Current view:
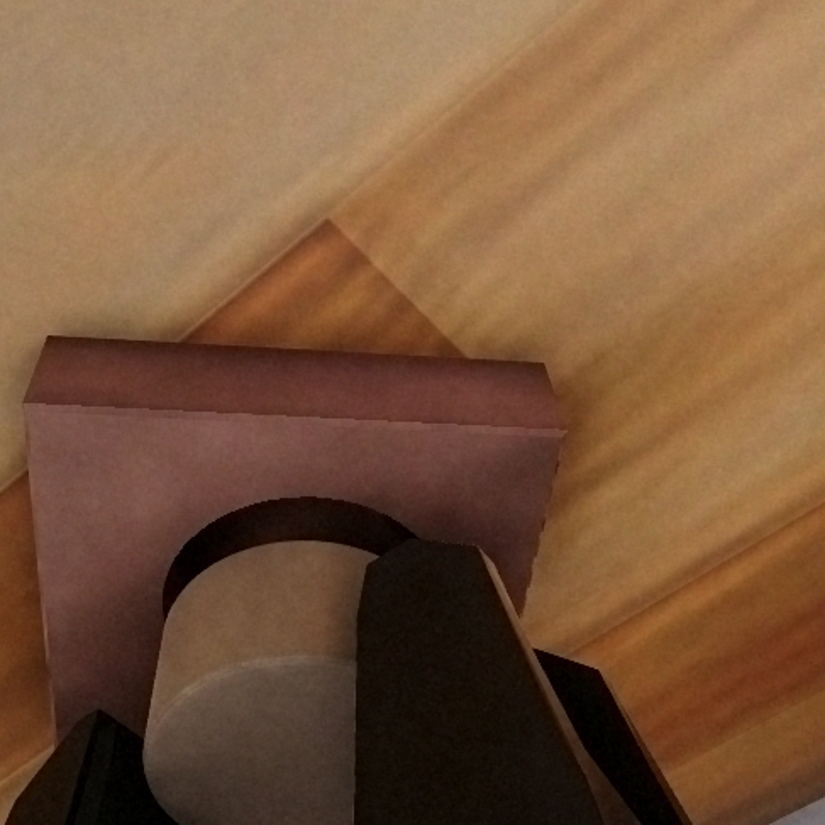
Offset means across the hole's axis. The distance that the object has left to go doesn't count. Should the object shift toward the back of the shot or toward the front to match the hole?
Toward the front

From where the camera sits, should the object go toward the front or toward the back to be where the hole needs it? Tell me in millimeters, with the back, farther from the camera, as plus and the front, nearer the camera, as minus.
-1.6 mm
